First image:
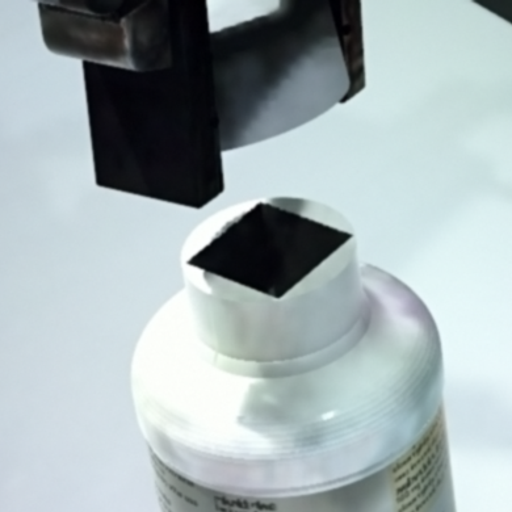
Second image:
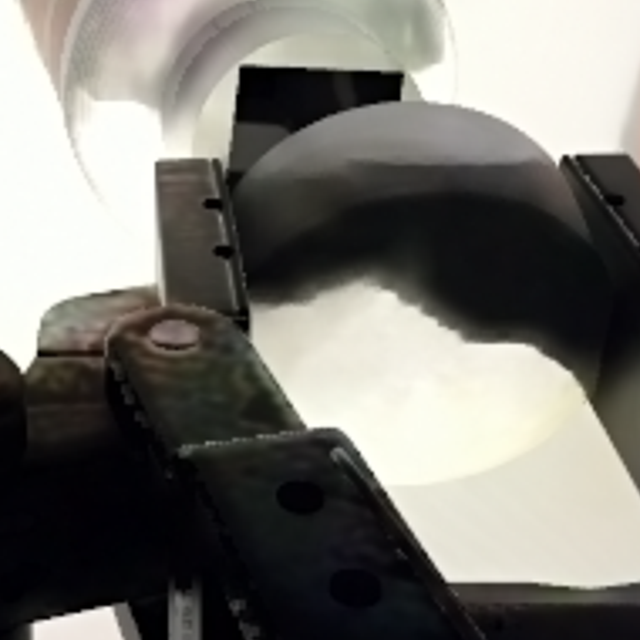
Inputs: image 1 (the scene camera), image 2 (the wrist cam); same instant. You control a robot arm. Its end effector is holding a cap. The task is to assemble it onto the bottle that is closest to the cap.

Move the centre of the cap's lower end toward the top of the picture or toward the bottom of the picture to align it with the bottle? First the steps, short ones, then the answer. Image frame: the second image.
Leading end at (393,253), bottle at (311,150)
Gap along the axis ≈ 29.0 mm
Pushed straight on, it lands at (318,161)
Its miss has a component of 10.8 px toward the bottom of the picture
Scale that way ≈ 7.53 px/mm
Offset = 10.8 / 7.53 = 1.4 mm
Final answer: up
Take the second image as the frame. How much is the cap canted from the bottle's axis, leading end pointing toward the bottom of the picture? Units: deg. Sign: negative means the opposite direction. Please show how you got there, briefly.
Leading end at (393,253)
10 mm back along its center line: (409,314)
If it were straight, that would be at (424,292)
The difference has a component of 22.9 px toward the bottom of the picture
At about 8.96 px/mm, that's 22.9 / 8.96 = 2.6 mm
Its rear end leans asin(2.6 / 10) = 15° that way, so its leading end points toward the top of the picture
Final answer: -15
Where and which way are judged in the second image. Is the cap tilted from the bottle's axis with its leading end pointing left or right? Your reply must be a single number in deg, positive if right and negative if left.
7
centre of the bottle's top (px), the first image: (268,248)
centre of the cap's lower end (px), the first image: (237,110)
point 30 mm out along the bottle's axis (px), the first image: (246,104)
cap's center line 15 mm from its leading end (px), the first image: (213,27)
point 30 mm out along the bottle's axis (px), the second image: (388,245)
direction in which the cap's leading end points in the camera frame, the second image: [0.01, -0.54, 0.84]
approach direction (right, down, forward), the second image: [-0.12, -0.31, 0.94]
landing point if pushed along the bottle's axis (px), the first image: (258,249)
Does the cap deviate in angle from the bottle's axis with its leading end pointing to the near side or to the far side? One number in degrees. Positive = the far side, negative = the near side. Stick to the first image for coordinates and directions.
-15
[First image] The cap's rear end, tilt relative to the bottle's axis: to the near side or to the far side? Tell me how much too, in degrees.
far side, 15°
